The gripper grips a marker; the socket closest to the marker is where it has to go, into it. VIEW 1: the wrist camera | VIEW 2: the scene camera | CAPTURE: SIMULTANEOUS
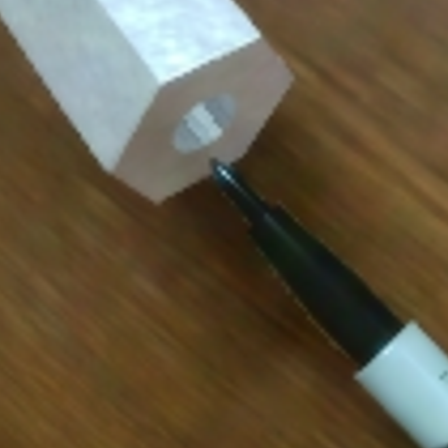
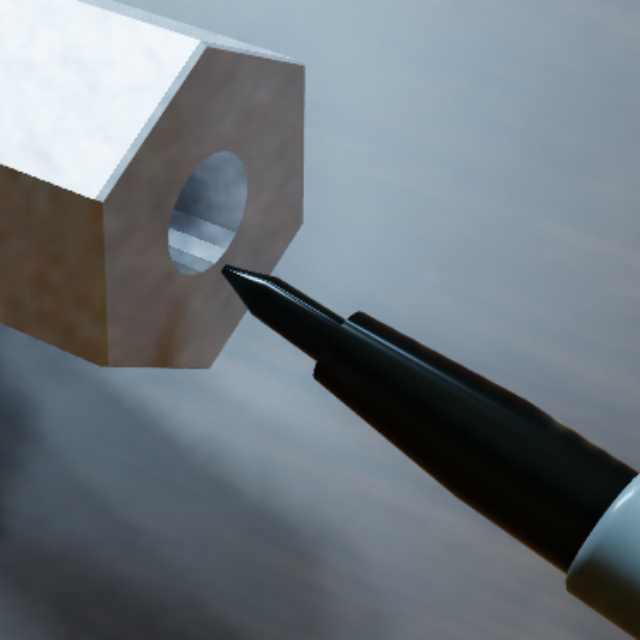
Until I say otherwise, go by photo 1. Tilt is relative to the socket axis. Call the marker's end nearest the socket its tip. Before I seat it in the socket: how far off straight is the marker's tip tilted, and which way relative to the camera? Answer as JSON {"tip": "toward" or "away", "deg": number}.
{"tip": "toward", "deg": 17.1}
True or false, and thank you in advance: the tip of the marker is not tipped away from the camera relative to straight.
True
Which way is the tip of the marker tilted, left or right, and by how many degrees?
Left, 3.3 degrees
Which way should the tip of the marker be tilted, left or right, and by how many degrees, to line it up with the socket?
Right, 3.3 degrees
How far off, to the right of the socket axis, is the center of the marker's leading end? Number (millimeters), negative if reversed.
-2.4
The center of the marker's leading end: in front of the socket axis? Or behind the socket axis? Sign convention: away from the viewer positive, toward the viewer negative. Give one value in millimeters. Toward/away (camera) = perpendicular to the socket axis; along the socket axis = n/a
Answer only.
2.8
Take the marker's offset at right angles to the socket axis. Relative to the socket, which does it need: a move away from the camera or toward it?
toward
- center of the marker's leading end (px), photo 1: (211, 159)
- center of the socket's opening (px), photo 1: (205, 123)
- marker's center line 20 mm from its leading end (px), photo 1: (308, 267)
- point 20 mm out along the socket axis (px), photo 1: (289, 229)
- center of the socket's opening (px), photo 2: (208, 213)
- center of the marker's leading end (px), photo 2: (224, 268)
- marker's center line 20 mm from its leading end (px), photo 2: (435, 411)
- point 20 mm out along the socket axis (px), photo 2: (425, 294)
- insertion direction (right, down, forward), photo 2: [-0.70, -0.31, 0.65]
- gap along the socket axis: 3.5 mm
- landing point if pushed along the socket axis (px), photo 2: (188, 254)
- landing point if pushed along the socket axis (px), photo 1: (197, 142)
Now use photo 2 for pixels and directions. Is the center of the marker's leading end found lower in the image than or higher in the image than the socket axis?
lower
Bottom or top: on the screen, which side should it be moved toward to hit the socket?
top
